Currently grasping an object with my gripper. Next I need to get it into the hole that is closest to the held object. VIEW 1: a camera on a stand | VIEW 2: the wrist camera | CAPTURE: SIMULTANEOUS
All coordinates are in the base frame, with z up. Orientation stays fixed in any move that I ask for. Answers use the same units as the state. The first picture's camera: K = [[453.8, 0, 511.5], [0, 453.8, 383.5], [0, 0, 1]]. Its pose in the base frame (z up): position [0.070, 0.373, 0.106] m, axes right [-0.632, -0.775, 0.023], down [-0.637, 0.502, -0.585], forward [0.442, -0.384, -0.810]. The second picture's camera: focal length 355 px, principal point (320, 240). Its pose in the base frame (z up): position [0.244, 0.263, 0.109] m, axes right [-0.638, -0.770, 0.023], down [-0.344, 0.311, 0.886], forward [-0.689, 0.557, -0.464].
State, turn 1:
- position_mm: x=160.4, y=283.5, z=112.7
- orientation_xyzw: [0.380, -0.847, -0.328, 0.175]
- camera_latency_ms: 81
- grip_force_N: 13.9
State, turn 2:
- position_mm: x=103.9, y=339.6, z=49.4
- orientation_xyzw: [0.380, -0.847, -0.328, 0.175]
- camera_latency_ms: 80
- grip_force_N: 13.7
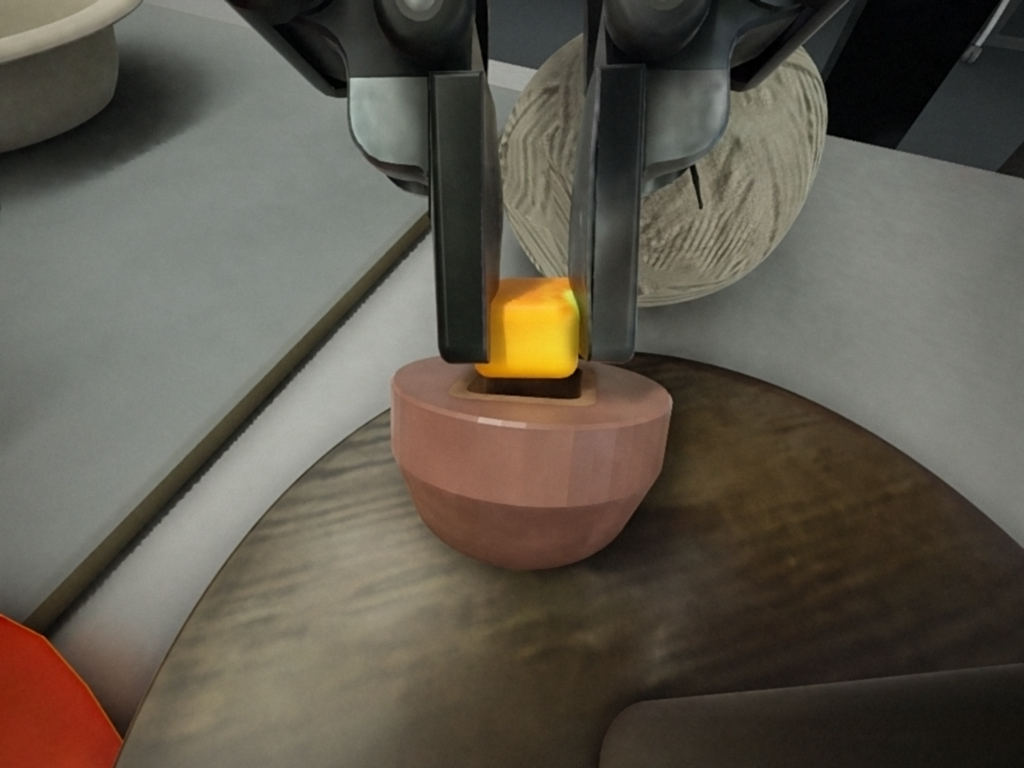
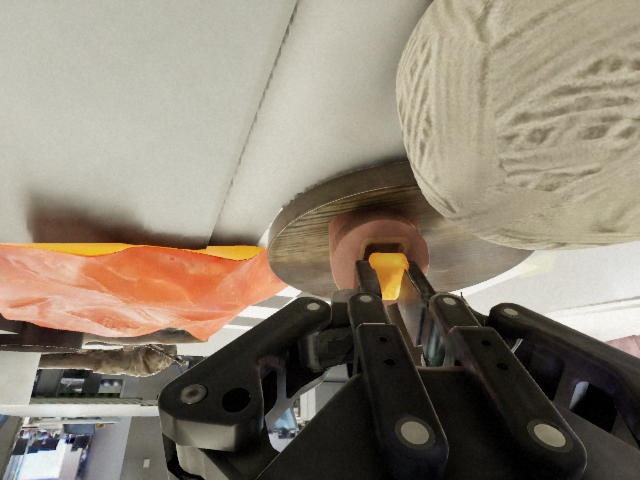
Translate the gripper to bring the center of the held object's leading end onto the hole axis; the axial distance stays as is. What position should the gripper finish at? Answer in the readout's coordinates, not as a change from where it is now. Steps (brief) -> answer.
Now at x=103.9, y=339.6, z=49.4
Move by x=0.0, y=0.1, z=0.1
x: 103.9 + 0.0 = 103.9
y: 339.6 + 0.1 = 339.7
z: 49.4 + 0.1 = 49.5
So: x=103.9, y=339.7, z=49.5
